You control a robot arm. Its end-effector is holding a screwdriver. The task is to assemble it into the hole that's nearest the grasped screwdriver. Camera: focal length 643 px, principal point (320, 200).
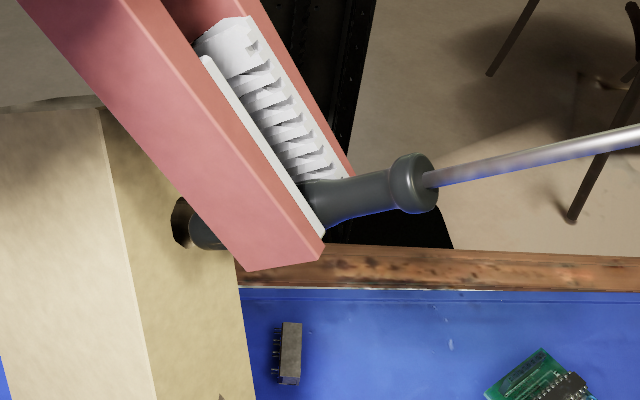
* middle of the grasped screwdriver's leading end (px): (200, 230)
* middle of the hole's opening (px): (189, 220)
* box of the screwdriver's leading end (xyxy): [184, 210, 215, 250]
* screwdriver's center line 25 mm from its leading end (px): (281, 212)
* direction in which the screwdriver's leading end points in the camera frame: [-0.79, 0.18, 0.59]
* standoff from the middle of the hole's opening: 2.1 mm
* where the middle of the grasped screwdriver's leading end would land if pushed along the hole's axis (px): (193, 230)
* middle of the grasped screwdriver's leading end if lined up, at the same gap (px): (196, 221)

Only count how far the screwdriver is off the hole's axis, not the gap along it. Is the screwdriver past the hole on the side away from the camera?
Yes

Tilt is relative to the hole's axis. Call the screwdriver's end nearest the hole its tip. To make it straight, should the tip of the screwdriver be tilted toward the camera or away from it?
The tip should be tilted 8° toward the camera.

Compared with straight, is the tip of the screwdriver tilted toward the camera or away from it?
The tip is tilted 8° away from the camera.

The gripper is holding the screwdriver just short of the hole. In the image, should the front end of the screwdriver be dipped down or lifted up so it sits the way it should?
up

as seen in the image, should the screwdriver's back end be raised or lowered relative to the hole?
it should be lowered.
